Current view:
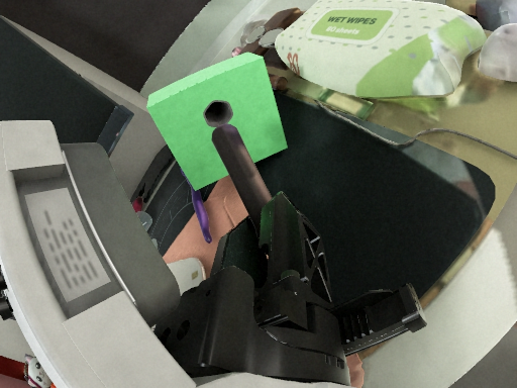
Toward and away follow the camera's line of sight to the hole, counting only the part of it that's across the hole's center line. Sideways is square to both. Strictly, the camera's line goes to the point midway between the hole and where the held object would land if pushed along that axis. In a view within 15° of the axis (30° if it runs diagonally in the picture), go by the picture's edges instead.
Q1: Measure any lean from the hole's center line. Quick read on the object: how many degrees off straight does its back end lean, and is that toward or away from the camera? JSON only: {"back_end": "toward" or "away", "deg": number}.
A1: {"back_end": "away", "deg": 23}
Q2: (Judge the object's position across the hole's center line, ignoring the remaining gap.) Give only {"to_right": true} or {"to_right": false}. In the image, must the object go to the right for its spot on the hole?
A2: {"to_right": true}
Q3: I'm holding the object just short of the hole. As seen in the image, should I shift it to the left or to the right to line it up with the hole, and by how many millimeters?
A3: To the right, 4 mm
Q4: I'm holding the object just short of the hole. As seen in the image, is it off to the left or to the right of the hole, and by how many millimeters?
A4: To the left, 4 mm
